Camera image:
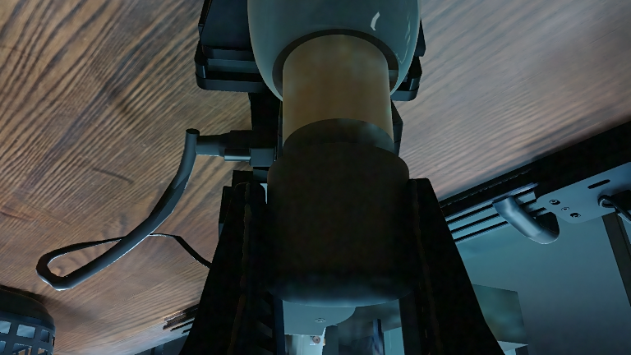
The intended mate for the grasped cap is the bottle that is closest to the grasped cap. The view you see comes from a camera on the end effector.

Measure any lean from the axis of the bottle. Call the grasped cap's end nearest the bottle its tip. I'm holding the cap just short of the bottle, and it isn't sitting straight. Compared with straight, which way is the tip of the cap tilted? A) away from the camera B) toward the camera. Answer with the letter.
B
